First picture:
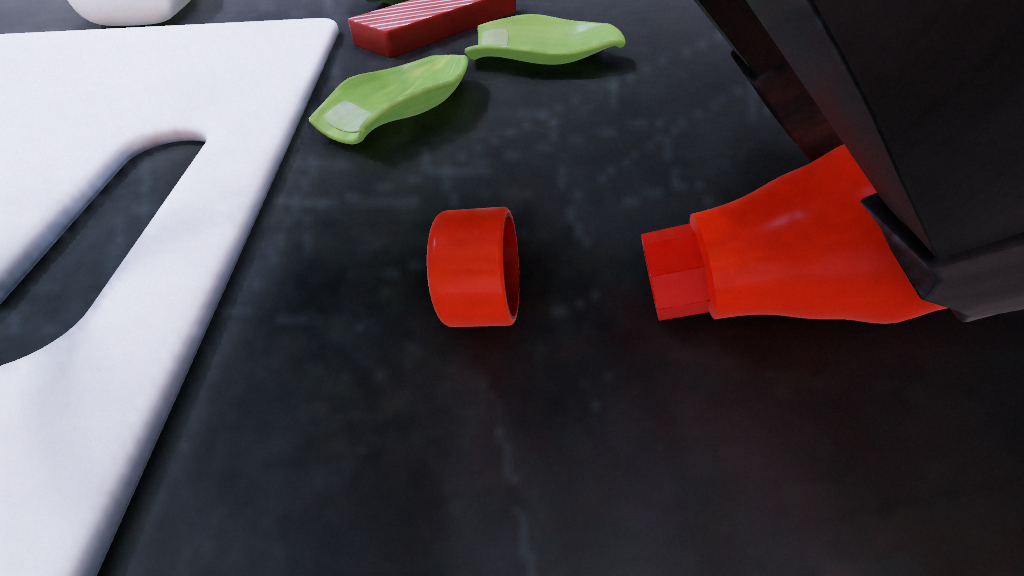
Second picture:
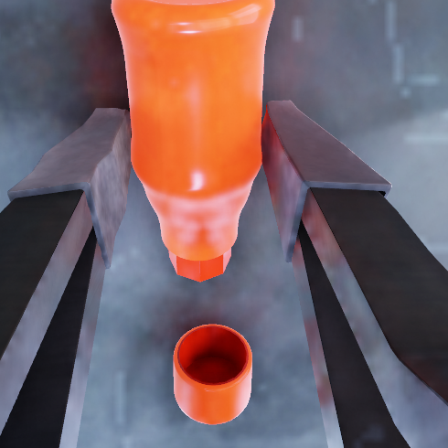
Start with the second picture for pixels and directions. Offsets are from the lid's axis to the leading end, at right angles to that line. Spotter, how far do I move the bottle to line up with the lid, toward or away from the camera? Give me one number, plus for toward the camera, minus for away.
+7.2 mm
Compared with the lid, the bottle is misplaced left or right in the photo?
Left
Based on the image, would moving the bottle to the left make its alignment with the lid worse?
Yes
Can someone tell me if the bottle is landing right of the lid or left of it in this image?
It's landing left of it.
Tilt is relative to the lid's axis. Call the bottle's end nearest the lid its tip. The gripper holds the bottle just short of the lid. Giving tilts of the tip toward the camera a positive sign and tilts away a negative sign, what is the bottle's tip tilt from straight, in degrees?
-12°
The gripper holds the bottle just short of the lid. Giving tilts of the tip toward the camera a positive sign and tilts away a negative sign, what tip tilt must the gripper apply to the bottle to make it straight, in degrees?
+12°
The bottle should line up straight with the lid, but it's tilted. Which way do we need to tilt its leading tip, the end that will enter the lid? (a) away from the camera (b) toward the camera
b
